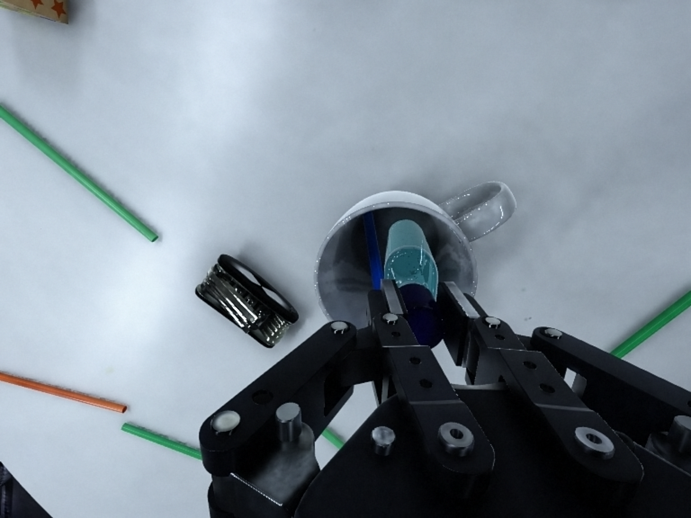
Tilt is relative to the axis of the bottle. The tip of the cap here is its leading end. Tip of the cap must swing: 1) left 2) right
2
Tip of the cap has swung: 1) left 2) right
1
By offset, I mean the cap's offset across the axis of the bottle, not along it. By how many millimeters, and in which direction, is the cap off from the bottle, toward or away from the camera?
3 mm toward the camera
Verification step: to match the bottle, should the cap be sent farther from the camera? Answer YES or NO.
YES
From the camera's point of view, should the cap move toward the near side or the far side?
Toward the far side.
